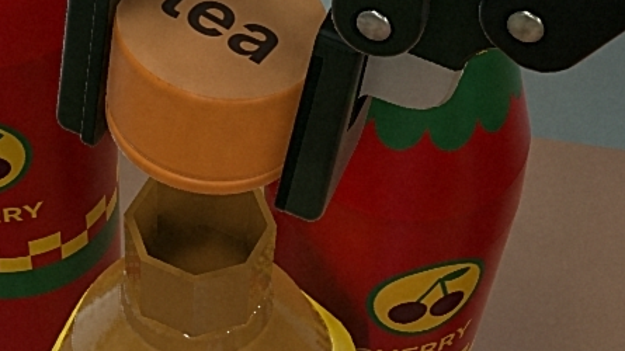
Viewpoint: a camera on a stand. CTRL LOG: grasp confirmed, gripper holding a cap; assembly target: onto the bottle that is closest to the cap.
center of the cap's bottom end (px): (208, 118)
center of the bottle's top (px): (200, 220)
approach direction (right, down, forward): [-0.06, 0.58, 0.81]
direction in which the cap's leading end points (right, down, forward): [-0.14, 0.59, 0.79]
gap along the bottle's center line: 30.5 mm
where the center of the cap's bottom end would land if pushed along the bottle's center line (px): (203, 237)
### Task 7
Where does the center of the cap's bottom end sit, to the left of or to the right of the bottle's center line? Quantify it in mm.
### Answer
right, 0.6 mm
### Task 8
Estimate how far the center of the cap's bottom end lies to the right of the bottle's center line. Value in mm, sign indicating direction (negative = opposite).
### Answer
0.6
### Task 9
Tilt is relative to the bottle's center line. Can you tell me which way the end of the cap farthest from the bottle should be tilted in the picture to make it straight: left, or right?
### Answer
Left
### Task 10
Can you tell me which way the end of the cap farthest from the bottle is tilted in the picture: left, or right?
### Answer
Right
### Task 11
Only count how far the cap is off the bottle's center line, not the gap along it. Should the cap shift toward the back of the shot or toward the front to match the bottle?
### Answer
Toward the back
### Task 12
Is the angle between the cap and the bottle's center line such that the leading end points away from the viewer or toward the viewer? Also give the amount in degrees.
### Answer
toward, 1°
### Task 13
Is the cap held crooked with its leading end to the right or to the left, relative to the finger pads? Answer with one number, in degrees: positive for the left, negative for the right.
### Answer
-1
